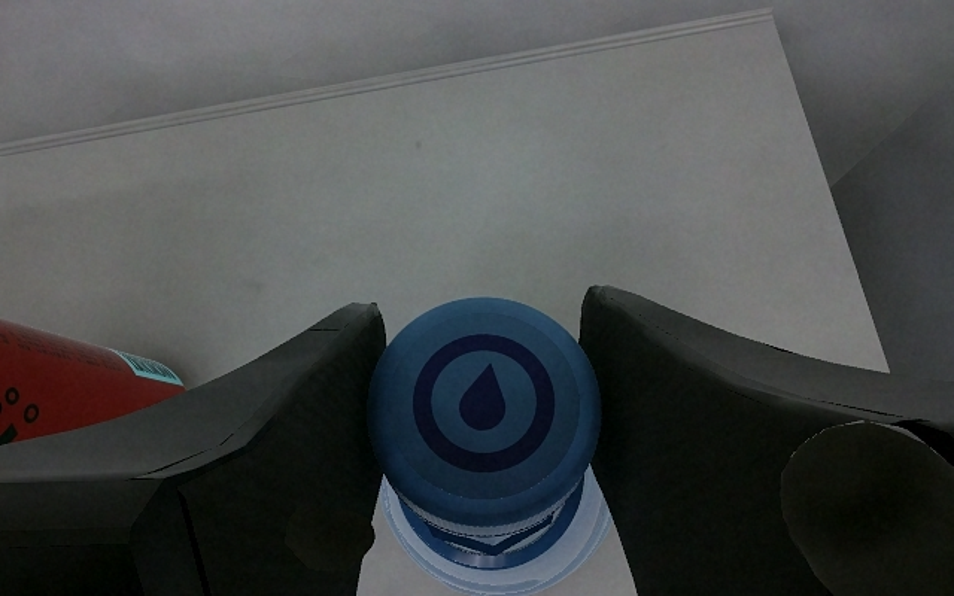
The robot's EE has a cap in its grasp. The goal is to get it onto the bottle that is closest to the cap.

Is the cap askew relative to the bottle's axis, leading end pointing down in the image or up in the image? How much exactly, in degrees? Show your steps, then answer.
Leading end at [483, 425]
10 mm back along its center line: [483, 406]
If it were straight, that would be at [478, 420]
The difference has a component of 13.9 px up in the image
At about 7.67 px/mm, that's 13.9 / 7.67 = 1.8 mm
Its rear end leans asin(1.8 / 10) = 10° that way, so its leading end points down in the image
=> down, 10°
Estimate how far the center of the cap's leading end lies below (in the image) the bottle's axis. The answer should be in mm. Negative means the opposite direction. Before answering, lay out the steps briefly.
Leading end at [483, 425], bottle at [484, 468]
Gap along the axis ≈ 6.5 mm
Pushed straight on, it lands at [486, 427]
Its miss has a component of 40.5 px up in the image
Scale that way ≈ 6.59 px/mm
Offset = 40.5 / 6.59 = 6.1 mm
=> -6.1
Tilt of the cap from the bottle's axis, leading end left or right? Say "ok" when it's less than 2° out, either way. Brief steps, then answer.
Leading end at [483, 425]
10 mm back along its center line: [483, 406]
If it were straight, that would be at [478, 420]
The difference has a component of 4.7 px right
At about 7.55 px/mm, that's 4.7 / 7.55 = 0.6 mm
Its rear end leans asin(0.6 / 10) = 3° that way, so its leading end points left
=> left
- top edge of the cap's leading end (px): [483, 327]
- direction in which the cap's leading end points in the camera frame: [0.01, 0.43, 0.90]
